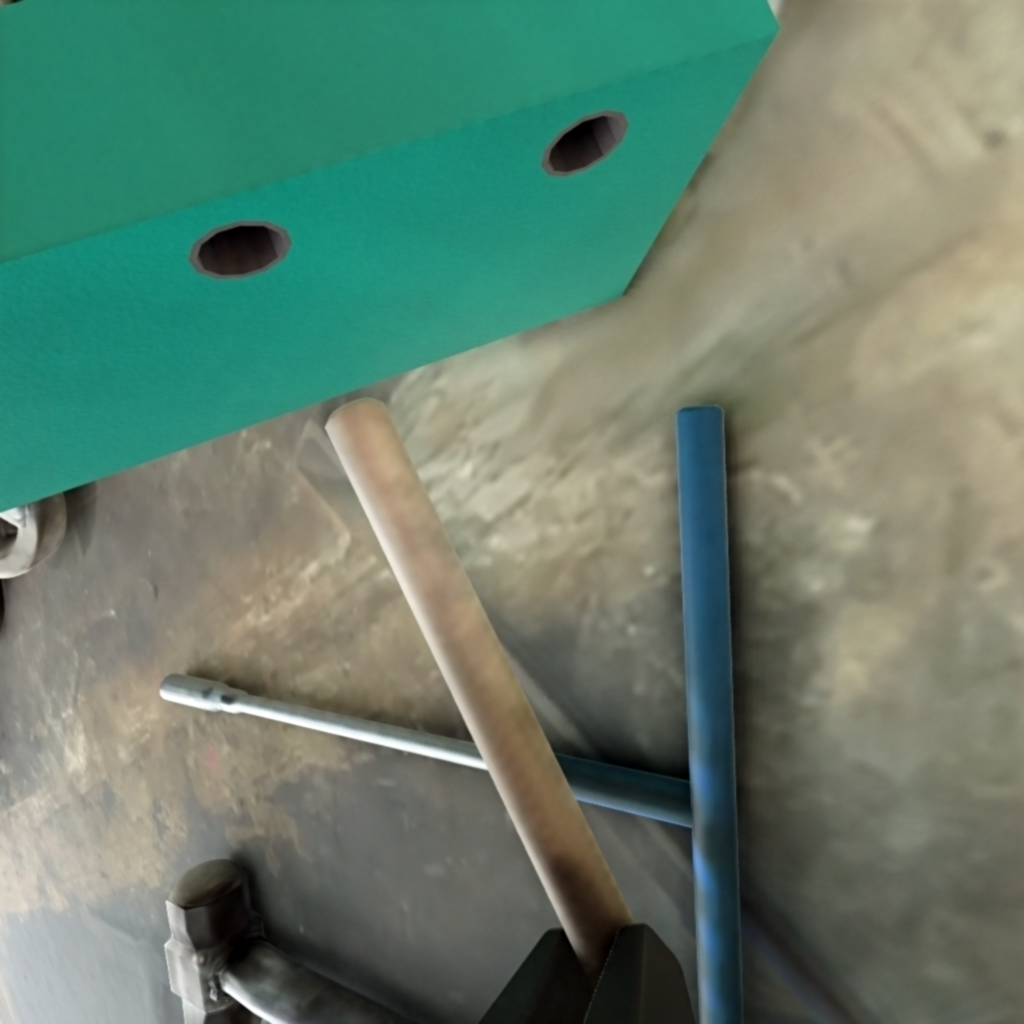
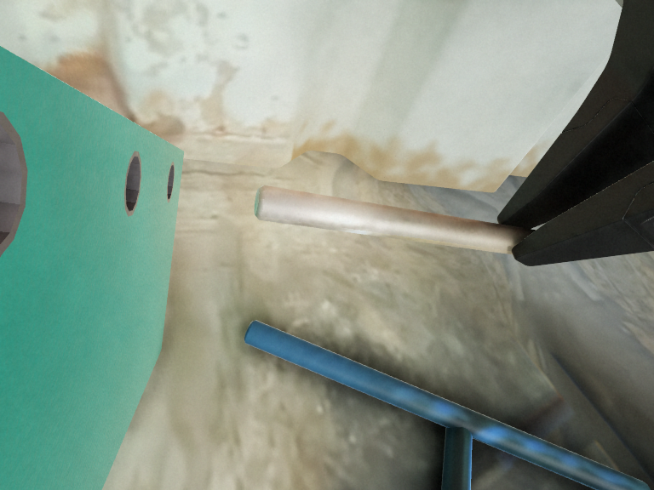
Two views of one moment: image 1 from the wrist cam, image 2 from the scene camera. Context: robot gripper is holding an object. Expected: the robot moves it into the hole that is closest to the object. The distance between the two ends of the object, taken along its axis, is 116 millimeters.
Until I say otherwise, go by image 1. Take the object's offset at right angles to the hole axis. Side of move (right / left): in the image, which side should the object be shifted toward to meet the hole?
Left

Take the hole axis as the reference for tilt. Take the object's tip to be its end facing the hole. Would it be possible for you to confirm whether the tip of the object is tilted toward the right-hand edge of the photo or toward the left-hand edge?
It is tilted toward the left-hand edge.

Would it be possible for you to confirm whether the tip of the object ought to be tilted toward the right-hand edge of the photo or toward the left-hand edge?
It ought to be tilted toward the right-hand edge.

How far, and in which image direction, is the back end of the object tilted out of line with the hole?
4° to the right
